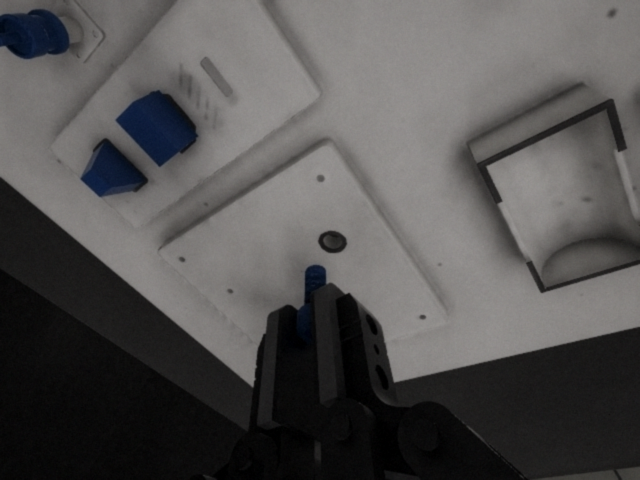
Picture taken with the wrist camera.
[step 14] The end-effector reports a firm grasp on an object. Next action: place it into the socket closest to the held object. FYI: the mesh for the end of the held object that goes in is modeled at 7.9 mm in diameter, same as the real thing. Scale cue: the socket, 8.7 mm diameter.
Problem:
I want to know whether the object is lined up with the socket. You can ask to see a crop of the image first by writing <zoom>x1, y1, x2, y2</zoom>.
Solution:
<zoom>250, 160, 400, 310</zoom>
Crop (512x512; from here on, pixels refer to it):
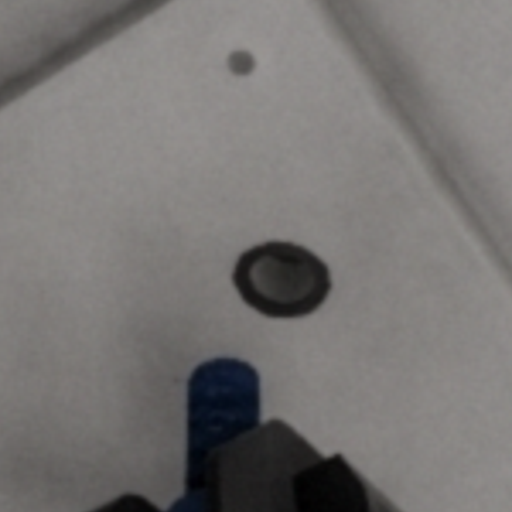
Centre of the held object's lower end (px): (223, 380)
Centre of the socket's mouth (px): (281, 280)
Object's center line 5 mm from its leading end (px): (224, 413)
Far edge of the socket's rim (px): (274, 306)
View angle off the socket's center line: 37°
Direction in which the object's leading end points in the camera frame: [-0.01, -0.64, 0.77]
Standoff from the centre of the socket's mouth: 29.3 mm
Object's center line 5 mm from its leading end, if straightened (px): (215, 411)
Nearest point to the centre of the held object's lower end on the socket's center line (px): (245, 432)
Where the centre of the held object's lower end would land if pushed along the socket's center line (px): (264, 232)

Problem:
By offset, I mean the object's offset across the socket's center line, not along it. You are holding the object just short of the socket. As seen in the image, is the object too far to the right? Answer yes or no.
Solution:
No

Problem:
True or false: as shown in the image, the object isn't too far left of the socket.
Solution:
False

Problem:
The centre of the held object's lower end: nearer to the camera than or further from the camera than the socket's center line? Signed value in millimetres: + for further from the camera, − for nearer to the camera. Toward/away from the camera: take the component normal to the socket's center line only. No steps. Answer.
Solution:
-6.9
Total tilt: 11°
